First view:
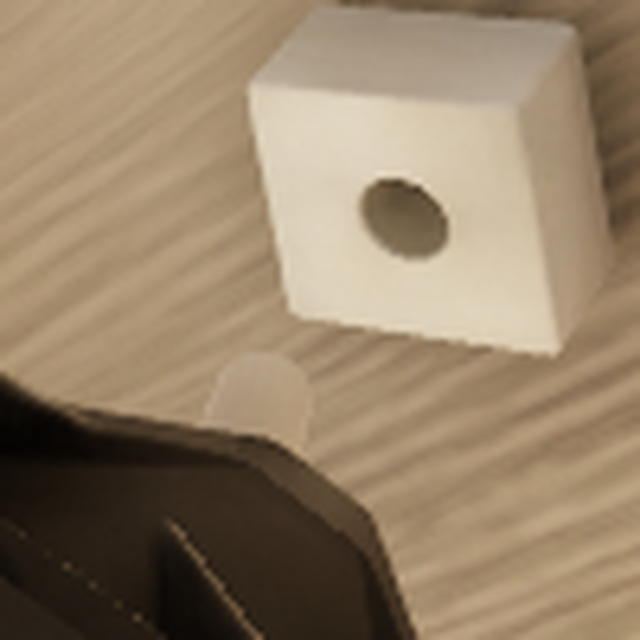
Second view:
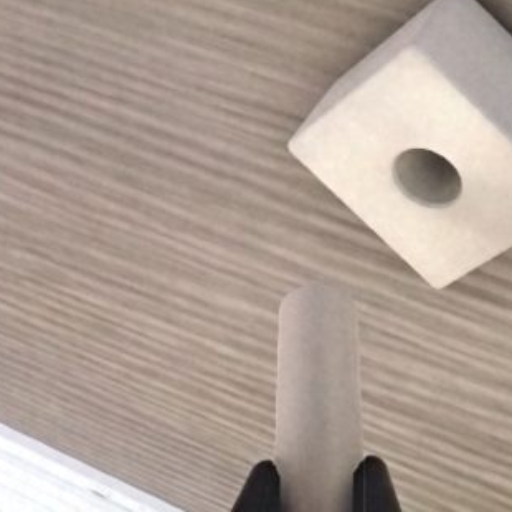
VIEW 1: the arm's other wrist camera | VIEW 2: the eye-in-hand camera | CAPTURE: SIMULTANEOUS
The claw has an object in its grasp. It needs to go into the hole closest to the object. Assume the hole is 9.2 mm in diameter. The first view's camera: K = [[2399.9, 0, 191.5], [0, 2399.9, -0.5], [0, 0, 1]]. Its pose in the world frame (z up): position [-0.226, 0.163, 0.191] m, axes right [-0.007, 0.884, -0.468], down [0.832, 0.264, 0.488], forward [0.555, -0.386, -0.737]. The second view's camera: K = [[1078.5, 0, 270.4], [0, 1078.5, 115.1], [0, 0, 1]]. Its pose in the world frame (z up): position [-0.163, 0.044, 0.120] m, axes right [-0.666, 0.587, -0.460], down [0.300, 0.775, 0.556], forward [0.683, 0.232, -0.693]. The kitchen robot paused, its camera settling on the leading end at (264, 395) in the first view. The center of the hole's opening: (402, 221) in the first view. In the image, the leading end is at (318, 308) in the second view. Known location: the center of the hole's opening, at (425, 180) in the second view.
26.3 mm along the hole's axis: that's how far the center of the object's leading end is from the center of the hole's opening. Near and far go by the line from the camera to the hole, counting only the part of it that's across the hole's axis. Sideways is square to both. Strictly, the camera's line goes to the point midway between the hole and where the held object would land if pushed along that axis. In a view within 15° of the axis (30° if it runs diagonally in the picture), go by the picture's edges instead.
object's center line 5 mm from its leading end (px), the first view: (256, 418)
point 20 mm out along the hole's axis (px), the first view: (314, 341)
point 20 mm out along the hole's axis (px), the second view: (364, 280)
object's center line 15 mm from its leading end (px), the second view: (318, 418)
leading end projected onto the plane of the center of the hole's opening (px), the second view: (403, 173)
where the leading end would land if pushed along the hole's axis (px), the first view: (382, 234)
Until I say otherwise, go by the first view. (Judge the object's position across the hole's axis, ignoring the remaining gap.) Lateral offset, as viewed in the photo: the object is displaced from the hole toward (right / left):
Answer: Left
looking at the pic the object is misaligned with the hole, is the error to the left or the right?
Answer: to the left
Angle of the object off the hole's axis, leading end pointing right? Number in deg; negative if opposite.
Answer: -7.5
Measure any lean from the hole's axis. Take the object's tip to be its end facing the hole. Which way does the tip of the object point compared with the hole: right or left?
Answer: Left
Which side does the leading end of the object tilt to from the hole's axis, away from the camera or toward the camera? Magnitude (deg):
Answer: 24.6° away
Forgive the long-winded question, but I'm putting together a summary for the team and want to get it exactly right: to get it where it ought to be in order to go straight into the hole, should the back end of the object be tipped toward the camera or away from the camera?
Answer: Away
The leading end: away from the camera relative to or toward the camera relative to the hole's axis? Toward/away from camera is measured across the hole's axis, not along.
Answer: away
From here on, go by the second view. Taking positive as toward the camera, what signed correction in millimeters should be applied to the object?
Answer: +1.1 mm
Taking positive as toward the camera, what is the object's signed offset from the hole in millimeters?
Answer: -1.1 mm
